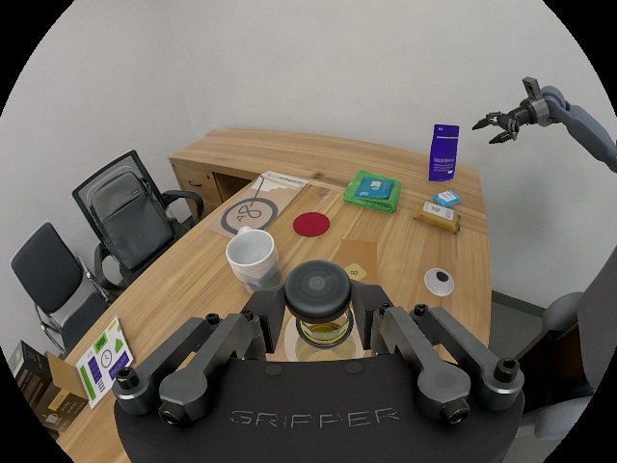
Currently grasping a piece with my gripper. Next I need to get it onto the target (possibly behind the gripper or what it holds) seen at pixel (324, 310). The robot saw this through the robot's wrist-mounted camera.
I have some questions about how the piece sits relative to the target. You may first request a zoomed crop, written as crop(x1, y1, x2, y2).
crop(270, 240, 370, 340)
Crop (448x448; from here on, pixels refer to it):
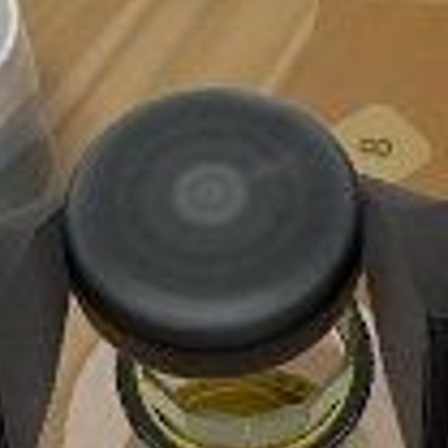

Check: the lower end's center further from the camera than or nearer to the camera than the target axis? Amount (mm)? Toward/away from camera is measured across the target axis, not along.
Further, 2.0 mm

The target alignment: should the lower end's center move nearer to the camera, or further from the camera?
Nearer

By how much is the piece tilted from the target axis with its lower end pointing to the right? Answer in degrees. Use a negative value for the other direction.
1

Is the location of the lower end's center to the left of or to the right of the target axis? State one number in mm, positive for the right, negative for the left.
-3.7

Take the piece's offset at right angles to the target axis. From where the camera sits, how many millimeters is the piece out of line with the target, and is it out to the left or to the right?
3.7 mm, to the left

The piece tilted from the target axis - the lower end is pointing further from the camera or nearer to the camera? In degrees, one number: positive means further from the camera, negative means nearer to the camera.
0

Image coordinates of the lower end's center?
[215, 248]

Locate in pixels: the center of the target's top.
[244, 318]

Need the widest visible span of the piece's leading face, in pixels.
296 px

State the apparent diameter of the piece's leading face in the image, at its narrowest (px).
250 px

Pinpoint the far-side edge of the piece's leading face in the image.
[210, 131]

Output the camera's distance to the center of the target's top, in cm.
15.6 cm

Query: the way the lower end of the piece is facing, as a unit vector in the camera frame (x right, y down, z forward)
[0.08, 0.74, 0.67]

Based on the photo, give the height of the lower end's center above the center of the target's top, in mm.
17.7 mm

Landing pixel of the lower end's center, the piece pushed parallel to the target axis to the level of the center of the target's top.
[219, 308]

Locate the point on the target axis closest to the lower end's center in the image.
[243, 259]
